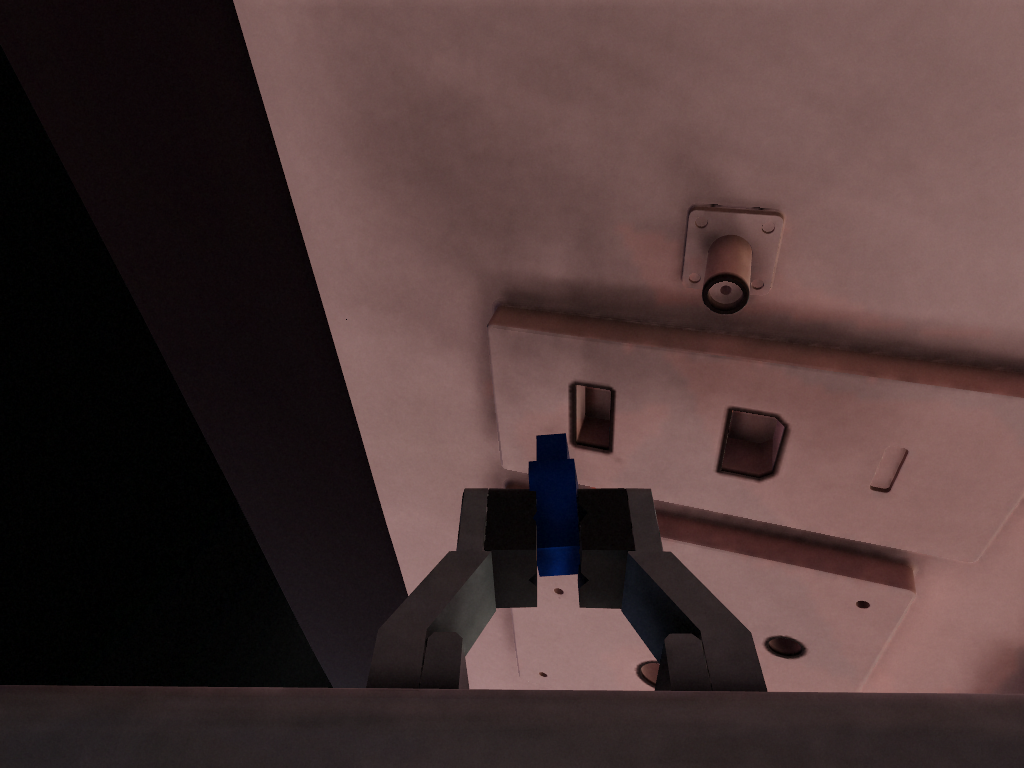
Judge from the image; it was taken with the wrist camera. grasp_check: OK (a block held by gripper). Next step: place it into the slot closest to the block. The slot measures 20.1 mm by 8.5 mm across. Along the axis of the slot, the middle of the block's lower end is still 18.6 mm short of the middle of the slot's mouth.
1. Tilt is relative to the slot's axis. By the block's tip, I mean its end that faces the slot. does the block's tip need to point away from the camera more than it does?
no
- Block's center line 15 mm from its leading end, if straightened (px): (537, 514)
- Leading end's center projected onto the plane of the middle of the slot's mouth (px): (575, 406)

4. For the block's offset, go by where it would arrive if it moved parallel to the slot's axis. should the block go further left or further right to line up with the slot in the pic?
further right

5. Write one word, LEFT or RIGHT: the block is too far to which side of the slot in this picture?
LEFT

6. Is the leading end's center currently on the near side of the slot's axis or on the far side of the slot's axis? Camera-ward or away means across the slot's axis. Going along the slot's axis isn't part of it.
Near side

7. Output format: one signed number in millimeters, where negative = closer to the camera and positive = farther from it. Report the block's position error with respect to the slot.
-2
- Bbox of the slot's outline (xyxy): [574, 385, 611, 450]
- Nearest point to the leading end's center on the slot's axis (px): (574, 475)

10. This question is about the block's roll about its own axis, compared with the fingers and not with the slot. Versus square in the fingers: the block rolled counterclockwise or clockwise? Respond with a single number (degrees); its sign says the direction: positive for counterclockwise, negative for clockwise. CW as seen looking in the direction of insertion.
7
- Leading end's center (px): (556, 462)

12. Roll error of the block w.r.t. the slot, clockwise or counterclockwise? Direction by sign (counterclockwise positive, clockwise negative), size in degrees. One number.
6
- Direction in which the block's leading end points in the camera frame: [0.02, -0.66, 0.75]

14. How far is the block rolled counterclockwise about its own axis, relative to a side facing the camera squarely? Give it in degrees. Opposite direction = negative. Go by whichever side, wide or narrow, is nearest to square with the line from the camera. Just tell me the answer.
6
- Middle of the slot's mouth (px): (592, 418)
